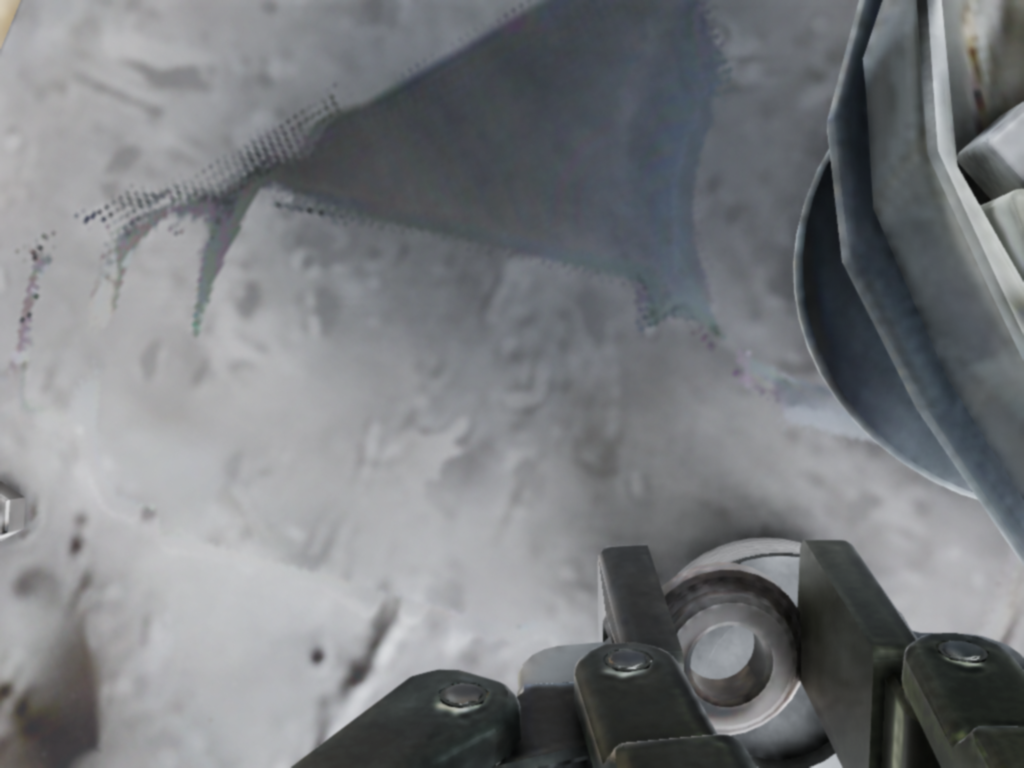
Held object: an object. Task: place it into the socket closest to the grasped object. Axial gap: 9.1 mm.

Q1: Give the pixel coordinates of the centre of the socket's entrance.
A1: (783, 689)

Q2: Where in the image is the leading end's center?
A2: (717, 642)

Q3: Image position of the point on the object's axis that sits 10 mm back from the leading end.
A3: (729, 663)

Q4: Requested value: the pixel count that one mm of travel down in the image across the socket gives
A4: 6.3

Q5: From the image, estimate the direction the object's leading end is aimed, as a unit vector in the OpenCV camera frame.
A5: [0.00, -0.08, 1.00]

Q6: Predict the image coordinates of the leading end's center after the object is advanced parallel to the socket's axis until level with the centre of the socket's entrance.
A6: (712, 630)

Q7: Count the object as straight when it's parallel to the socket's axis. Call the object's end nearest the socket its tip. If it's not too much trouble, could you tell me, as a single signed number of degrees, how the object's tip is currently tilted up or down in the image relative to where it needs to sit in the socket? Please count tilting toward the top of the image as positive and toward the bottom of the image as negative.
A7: +6°

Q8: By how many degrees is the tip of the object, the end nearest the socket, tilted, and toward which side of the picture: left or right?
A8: 5° to the left

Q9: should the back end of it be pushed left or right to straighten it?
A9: left

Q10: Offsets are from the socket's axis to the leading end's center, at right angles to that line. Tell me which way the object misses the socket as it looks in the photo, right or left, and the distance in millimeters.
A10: Left, 11.2 millimeters

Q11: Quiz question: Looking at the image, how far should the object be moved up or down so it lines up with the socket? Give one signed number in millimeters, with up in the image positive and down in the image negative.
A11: -9.3 mm

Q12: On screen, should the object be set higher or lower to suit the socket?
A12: lower
